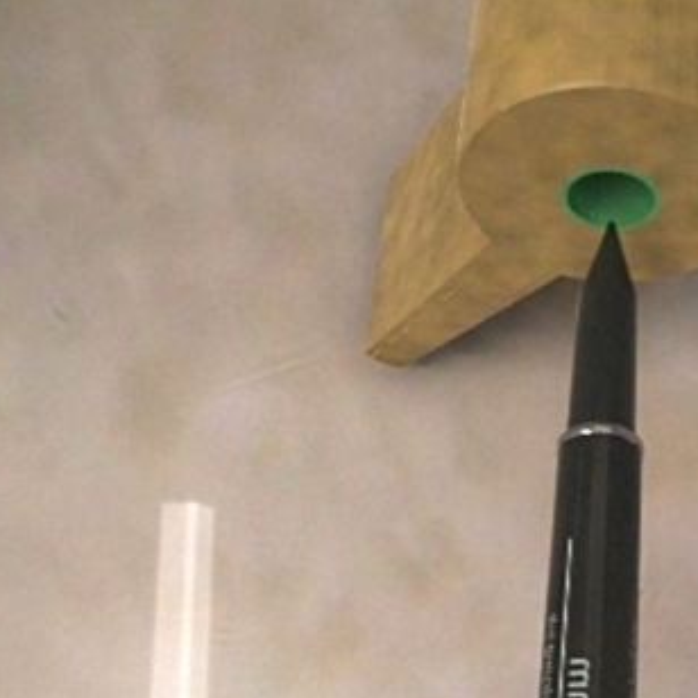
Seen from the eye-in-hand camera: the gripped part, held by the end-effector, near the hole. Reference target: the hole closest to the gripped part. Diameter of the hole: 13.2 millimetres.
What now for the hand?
Tilt the gripped part's tail end 12.4 deg further from the camera, pivoting on its leading end. Then slide it straight in.
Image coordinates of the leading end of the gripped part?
(611, 219)
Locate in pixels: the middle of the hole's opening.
(610, 199)
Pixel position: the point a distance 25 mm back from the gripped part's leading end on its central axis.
(605, 352)
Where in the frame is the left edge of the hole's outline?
(566, 197)
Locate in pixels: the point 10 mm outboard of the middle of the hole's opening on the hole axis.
(607, 257)
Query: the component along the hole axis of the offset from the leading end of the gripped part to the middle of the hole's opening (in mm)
5
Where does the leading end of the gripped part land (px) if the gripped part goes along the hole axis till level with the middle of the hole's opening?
(613, 193)
